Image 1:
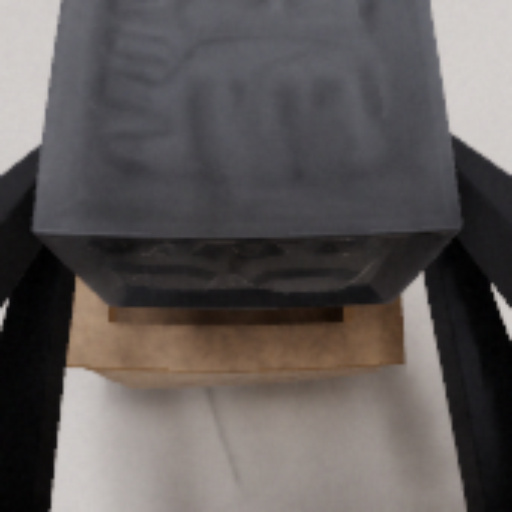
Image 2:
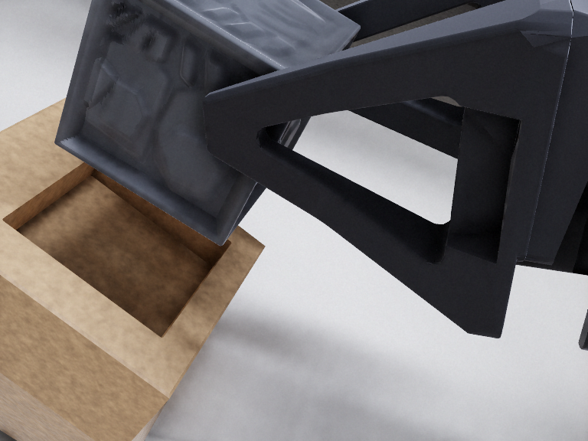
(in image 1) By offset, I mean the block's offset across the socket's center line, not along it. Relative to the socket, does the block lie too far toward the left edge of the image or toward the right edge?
It lies too far toward the right edge.
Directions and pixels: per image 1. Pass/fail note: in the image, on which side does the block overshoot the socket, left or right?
Right
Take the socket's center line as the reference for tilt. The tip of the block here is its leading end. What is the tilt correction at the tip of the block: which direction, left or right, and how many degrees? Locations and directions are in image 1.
Left, 4°
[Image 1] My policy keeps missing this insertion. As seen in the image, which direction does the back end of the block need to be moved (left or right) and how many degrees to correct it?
Right, 4 degrees
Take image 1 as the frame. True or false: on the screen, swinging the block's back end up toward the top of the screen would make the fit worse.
True
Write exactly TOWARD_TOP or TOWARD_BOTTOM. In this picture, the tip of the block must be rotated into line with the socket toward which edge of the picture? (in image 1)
TOWARD_TOP
